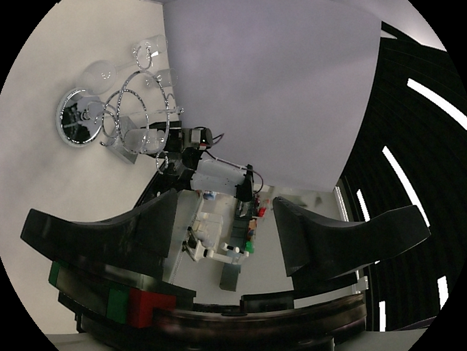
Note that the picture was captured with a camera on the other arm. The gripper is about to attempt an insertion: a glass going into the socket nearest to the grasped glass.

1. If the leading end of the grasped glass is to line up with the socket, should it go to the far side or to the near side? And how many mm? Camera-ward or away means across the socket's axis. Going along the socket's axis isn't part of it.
Can't tell exactly from this view: probably between 1.0 mm to the near side and 20.0 mm to the far side. I'd look again from closer, or from another side.
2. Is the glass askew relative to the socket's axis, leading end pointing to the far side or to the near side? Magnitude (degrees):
1.1 deg to the far side
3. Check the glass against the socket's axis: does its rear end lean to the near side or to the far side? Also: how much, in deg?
1.1 deg to the near side
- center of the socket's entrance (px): [130, 141]
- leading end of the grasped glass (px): [132, 140]
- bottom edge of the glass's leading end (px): [132, 151]
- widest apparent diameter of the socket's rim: 23 px
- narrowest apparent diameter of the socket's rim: 15 px
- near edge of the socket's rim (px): [122, 141]
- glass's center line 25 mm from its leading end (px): [137, 140]
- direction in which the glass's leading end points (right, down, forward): [-0.98, -0.09, 0.16]
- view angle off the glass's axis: 45.9 deg
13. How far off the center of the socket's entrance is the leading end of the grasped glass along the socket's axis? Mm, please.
Hard to tell at this size: about 0 to 24 mm. A closer look would settle it.
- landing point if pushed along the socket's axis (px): [130, 140]
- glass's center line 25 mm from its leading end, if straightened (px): [138, 140]
